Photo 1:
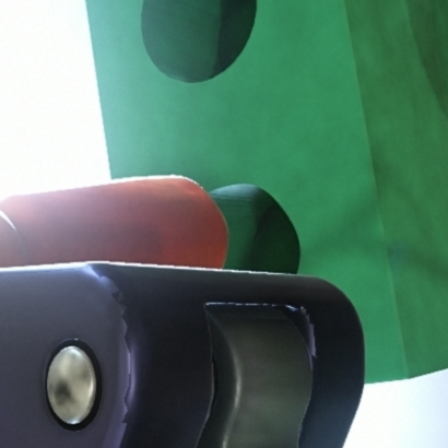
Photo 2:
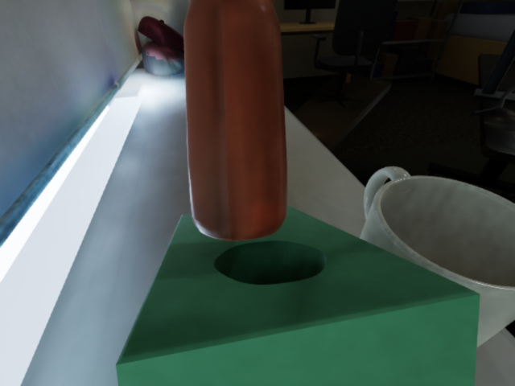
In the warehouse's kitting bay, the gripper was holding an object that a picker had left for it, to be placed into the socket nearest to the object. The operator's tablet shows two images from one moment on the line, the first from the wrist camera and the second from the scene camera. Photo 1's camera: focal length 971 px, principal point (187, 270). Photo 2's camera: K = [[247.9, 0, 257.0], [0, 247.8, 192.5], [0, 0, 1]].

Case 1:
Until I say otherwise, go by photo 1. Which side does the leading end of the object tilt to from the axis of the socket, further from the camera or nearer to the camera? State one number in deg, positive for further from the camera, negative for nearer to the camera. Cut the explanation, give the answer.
1
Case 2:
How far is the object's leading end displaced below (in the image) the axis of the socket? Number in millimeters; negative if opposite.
-4
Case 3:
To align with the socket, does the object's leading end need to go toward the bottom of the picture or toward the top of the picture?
Down
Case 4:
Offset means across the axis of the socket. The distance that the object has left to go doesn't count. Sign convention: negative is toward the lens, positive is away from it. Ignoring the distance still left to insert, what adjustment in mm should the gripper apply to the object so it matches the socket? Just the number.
-10
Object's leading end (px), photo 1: (180, 239)
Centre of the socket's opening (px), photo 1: (235, 256)
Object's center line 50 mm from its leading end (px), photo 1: (49, 258)
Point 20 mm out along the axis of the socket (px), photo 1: (191, 257)
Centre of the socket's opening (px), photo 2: (270, 257)
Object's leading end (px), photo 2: (240, 225)
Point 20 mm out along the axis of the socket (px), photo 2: (267, 200)
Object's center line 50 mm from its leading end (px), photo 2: (234, 74)
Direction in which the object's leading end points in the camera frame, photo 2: [0.03, 0.98, 0.21]
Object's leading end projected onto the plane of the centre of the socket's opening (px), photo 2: (242, 254)
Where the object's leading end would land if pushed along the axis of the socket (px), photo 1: (204, 240)
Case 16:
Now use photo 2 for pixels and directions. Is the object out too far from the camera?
Yes
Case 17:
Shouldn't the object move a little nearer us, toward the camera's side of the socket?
Yes
